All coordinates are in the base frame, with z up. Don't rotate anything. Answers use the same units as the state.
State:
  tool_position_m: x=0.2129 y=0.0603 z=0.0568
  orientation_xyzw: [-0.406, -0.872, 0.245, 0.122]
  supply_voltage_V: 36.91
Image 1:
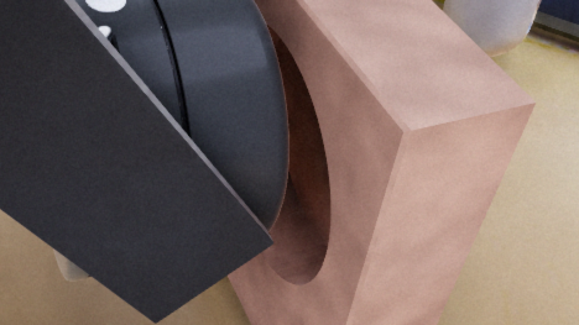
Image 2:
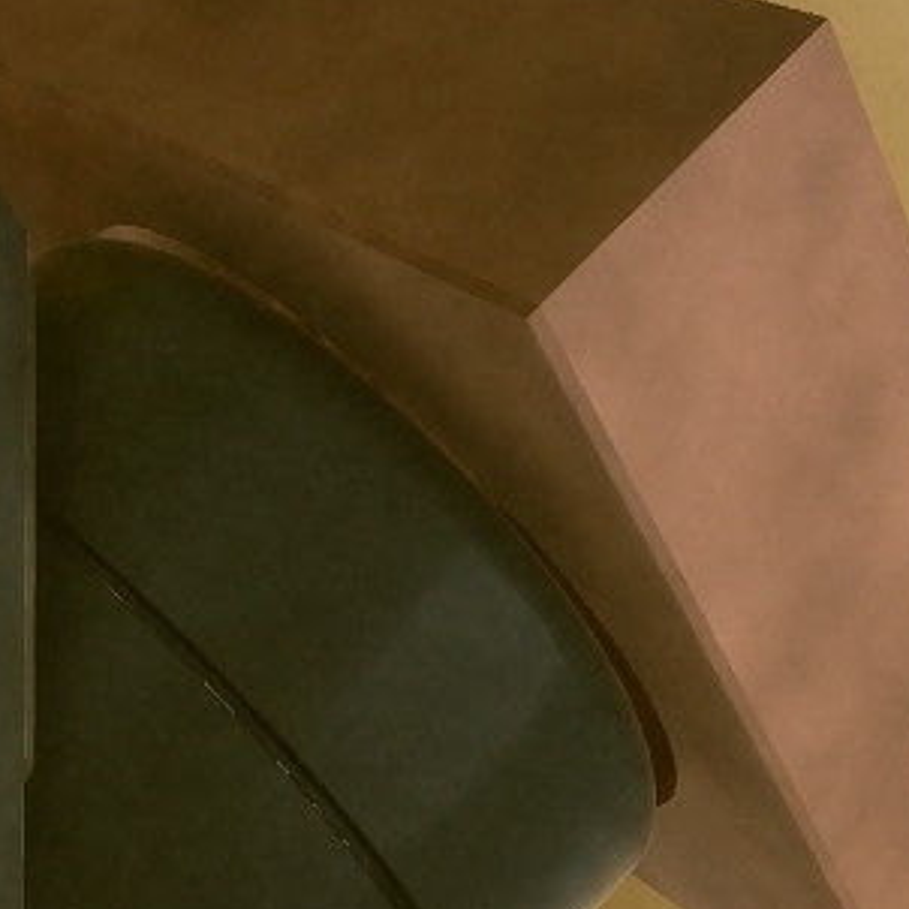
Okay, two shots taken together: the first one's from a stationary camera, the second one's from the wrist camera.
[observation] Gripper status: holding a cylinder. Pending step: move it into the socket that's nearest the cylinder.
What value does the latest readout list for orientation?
[-0.406, -0.872, 0.245, 0.122]

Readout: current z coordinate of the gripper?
0.0568 m

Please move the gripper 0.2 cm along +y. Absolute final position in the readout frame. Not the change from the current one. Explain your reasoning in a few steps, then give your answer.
Now at x=0.2129 y=0.0603 z=0.0568
Move by x=0.0000 y=0.0020 z=0.0000
x: 0.2129 + 0.0000 = 0.2129
y: 0.0603 + 0.0020 = 0.0623
z: 0.0568 + 0.0000 = 0.0568
Answer: x=0.2129 y=0.0623 z=0.0568
